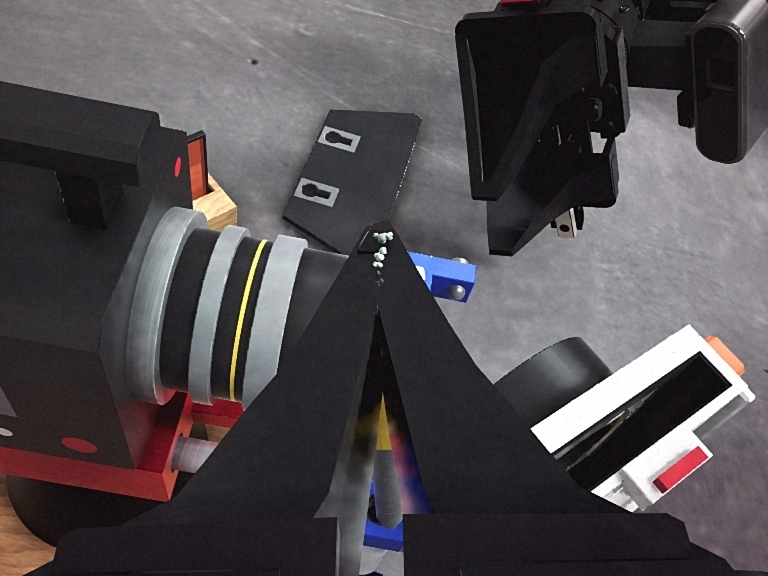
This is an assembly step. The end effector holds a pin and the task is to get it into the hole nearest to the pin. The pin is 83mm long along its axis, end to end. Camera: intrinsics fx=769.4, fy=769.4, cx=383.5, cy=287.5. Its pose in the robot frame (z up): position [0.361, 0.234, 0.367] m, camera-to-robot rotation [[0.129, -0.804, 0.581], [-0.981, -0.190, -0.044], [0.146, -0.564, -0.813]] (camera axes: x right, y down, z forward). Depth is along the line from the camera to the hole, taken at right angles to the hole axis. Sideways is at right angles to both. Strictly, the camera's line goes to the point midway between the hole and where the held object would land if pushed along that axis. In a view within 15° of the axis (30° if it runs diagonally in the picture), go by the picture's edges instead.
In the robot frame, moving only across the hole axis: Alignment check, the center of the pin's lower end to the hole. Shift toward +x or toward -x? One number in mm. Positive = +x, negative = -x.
7
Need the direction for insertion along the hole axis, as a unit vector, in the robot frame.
[0.00, 0.00, -1.00]
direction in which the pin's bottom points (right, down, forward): [0.03, 0.65, 0.76]
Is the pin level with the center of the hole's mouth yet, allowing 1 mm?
no
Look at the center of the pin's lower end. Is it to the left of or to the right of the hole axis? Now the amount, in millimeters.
right, 4 mm
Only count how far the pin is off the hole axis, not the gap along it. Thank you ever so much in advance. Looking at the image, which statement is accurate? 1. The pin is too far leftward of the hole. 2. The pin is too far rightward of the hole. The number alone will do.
2
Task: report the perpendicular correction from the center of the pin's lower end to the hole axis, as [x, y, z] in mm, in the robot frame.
[7.3, 1.6, 0.0]
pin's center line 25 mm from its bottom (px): (387,477)
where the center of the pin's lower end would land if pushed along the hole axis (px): (383,535)
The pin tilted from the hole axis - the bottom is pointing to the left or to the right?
right
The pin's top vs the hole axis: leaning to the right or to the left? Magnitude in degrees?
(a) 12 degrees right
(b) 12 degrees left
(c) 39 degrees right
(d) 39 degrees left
b
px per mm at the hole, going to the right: 3.6
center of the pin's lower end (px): (390,521)
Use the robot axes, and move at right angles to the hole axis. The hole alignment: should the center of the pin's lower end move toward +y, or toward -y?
+y
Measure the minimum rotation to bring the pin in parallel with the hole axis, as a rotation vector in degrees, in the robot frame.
[11, -4, 0]
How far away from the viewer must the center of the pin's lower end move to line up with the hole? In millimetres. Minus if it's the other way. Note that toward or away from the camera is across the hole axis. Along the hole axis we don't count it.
6
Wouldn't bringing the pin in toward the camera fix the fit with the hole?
No
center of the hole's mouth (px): (381,508)
